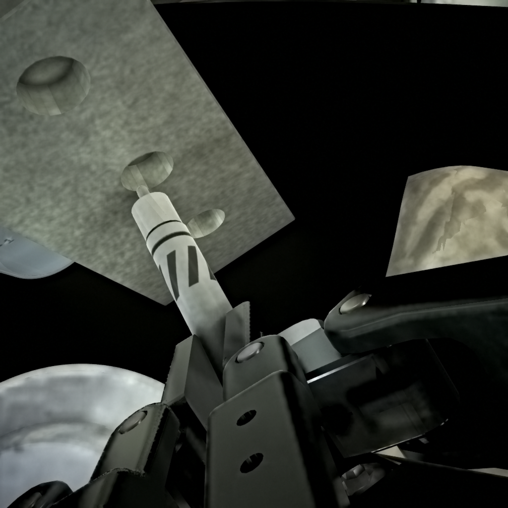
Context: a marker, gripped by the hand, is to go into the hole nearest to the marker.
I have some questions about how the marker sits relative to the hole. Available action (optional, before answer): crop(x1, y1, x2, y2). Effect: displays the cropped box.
crop(80, 140, 280, 340)
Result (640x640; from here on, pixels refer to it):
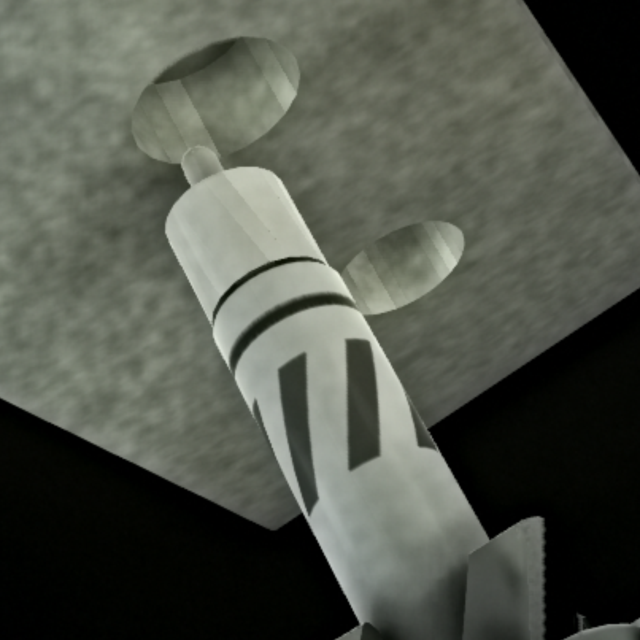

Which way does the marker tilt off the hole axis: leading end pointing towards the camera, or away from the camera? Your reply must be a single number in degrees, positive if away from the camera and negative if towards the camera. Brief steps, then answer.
Leading end at (193, 151)
30 mm back along its center line: (334, 413)
If it were straight, that would be at (335, 419)
The difference has a component of 5.3 px towards the camera
At about 5.49 px/mm, that's 5.3 / 5.49 = 1.0 mm
Its rear end leans asin(1.0 / 30) = 2° that way, so its leading end points away from the camera
=> +2

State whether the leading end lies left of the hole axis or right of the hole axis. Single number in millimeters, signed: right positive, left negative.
-3.9

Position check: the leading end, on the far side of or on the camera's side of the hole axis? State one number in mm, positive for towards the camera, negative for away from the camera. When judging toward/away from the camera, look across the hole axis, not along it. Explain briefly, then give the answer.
Leading end at (193, 151), hole at (217, 102)
Gap along the axis ≈ 2.4 mm
Pushed straight in, it lands at (182, 131)
Its miss has a component of 10.5 px away from the camera
Scale that way ≈ 6.86 px/mm
Offset = 10.5 / 6.86 = 1.5 mm
=> -1.5
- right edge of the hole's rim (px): (297, 61)
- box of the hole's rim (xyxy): [131, 37, 298, 163]
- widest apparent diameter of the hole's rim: 179 px
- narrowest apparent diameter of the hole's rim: 109 px
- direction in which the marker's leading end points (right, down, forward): [-0.47, -0.76, 0.44]
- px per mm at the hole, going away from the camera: 6.9
